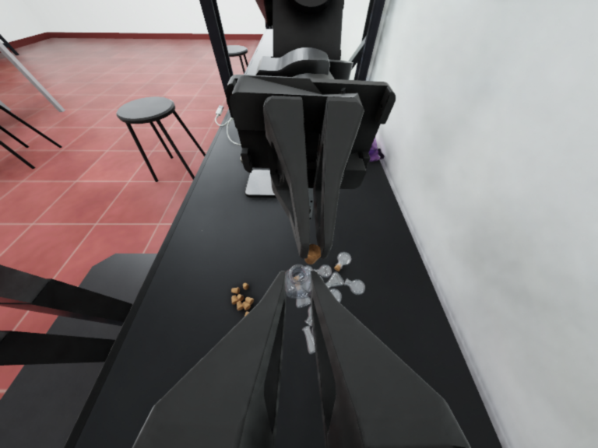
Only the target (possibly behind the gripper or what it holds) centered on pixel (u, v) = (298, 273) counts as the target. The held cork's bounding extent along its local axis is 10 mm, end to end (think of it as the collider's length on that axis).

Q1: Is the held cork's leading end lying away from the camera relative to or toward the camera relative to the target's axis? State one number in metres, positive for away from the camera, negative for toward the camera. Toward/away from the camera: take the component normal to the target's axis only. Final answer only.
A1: 0.0064
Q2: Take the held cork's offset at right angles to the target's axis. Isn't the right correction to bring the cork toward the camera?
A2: Yes
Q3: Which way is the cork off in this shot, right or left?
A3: It's off to the right.
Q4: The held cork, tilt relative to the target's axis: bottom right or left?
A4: left
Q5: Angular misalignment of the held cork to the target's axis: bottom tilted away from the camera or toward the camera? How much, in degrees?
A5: 8° toward
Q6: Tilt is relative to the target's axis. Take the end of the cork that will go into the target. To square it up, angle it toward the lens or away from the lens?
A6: Away from the lens
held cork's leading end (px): (309, 260)
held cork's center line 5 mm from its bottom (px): (312, 255)
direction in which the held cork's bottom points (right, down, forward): [-0.22, 0.66, 0.72]
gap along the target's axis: 0.0020 m
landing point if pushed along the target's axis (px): (309, 262)
